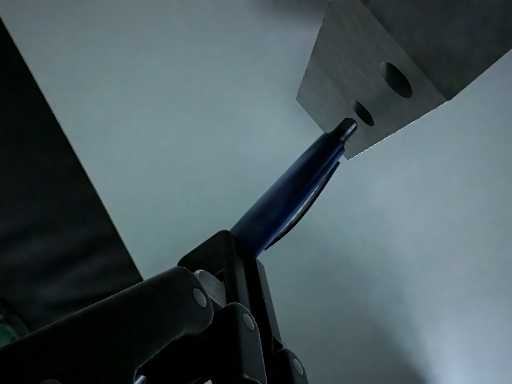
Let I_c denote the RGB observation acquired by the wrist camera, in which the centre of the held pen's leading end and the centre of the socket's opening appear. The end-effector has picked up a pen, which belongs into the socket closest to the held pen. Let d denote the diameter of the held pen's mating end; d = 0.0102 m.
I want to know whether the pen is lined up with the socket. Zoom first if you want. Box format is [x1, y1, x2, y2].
[240, 70, 400, 230]
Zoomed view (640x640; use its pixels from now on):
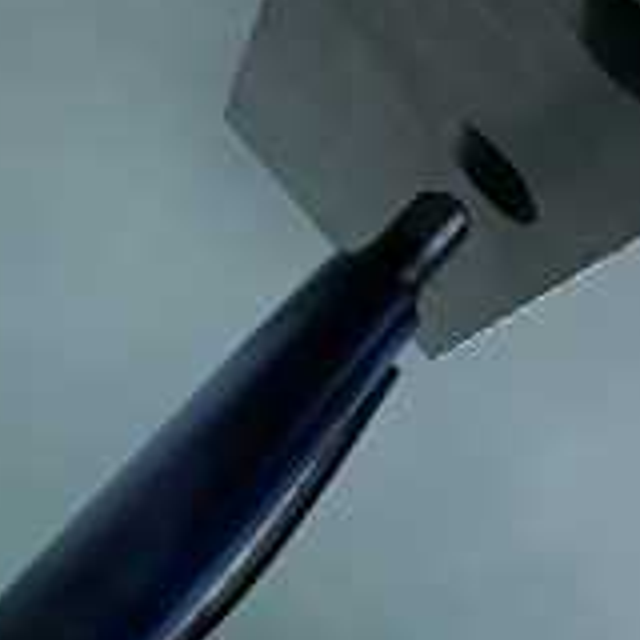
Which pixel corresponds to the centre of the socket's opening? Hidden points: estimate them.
(488, 171)
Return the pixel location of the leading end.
(454, 203)
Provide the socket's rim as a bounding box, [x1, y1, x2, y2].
[441, 116, 536, 225]
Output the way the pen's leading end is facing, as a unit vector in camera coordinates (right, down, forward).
[0.66, -0.73, 0.18]
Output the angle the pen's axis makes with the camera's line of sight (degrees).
66°
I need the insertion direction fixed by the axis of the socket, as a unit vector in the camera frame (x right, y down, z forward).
[0.77, -0.64, 0.03]
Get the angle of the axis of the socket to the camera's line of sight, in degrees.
73°
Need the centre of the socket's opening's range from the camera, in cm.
17.4 cm
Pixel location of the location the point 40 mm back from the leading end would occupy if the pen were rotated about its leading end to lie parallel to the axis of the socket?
(107, 493)
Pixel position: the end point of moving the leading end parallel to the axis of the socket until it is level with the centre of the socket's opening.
(480, 181)
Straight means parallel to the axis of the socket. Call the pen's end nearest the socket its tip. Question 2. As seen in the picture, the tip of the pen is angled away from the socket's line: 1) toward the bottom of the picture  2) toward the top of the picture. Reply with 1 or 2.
2
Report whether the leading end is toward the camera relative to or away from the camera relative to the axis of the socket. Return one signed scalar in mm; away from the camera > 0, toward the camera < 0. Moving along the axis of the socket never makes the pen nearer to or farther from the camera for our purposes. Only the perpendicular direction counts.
4
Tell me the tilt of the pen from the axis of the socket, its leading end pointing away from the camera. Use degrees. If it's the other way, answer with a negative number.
8
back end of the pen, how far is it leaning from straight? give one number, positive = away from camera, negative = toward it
-8°
